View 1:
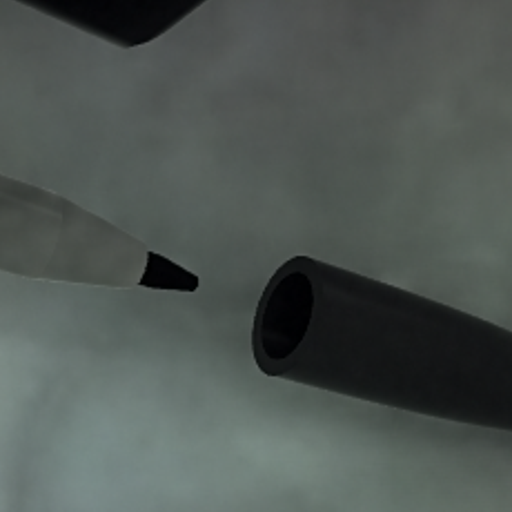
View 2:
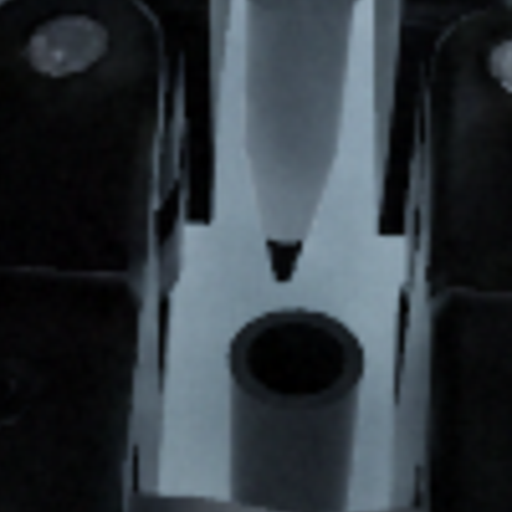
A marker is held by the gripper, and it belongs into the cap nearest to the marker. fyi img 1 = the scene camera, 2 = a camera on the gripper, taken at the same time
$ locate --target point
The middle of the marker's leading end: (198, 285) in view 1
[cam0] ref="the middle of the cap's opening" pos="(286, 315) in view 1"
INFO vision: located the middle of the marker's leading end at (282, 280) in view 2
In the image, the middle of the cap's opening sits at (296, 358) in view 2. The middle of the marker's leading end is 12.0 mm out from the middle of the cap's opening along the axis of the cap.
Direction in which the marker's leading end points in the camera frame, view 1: [0.88, 0.21, 0.43]
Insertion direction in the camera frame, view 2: [-0.07, 0.75, 0.65]

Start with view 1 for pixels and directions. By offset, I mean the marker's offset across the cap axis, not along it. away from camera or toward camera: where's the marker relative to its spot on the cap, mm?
toward camera, 2.2 mm
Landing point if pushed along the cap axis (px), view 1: (298, 315)
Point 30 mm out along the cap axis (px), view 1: (24, 236)
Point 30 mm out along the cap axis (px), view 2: (308, 120)

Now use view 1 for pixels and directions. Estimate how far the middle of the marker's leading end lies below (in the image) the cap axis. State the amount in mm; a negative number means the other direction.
-0.4
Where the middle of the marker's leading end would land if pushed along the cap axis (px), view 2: (278, 370)
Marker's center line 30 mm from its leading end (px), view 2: (298, 22)
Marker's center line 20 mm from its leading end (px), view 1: (13, 226)
